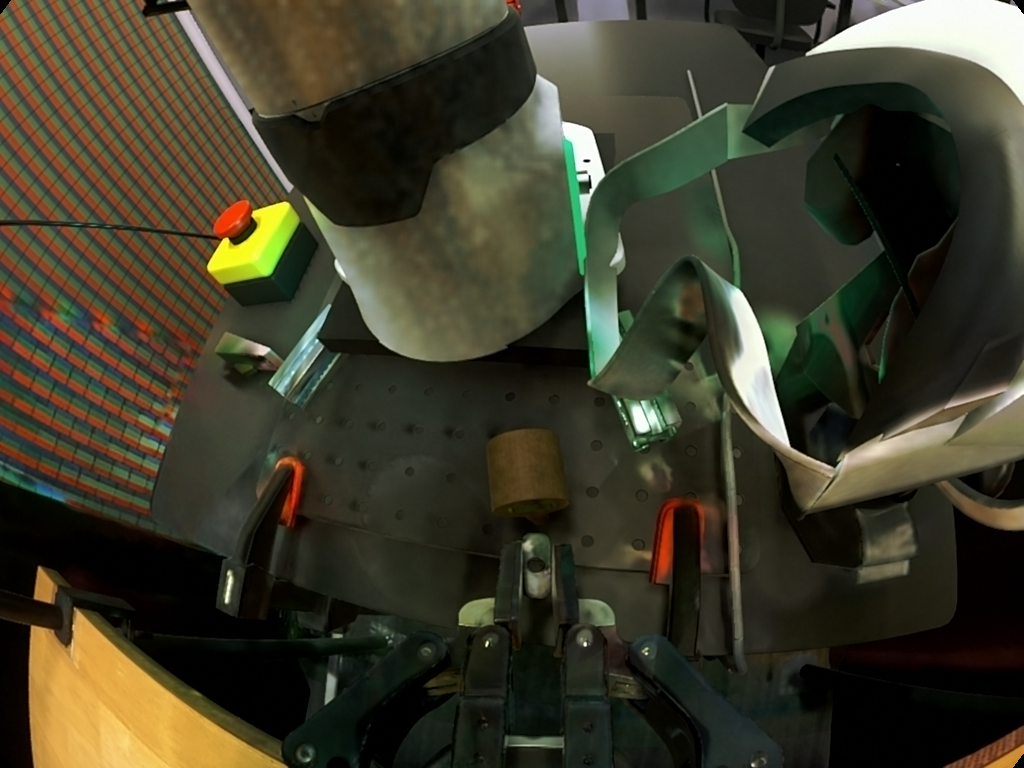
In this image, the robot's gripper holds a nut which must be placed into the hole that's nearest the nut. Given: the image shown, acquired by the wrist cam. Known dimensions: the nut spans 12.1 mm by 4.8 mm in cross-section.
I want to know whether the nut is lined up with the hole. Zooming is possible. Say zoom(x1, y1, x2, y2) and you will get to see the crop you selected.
zoom(460, 480, 610, 630)
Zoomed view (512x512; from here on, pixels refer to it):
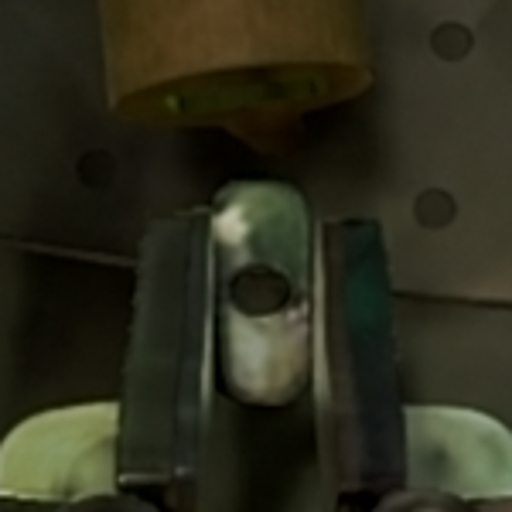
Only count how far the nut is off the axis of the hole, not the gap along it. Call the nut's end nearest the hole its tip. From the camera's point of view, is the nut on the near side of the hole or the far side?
The near side.
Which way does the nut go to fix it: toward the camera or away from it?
Away from the camera, 4 mm.
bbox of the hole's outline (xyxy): [163, 76, 319, 115]
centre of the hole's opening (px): (243, 96)
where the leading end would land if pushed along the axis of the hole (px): (246, 89)
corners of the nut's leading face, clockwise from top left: (213, 180), (303, 178), (301, 183), (213, 186)
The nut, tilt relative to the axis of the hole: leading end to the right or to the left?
right
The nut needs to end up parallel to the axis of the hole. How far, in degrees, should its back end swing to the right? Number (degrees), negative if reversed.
+6
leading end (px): (258, 182)
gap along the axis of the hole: 11 mm
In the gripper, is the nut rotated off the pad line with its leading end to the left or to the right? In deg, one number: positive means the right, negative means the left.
-2
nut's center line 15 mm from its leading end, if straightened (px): (274, 308)
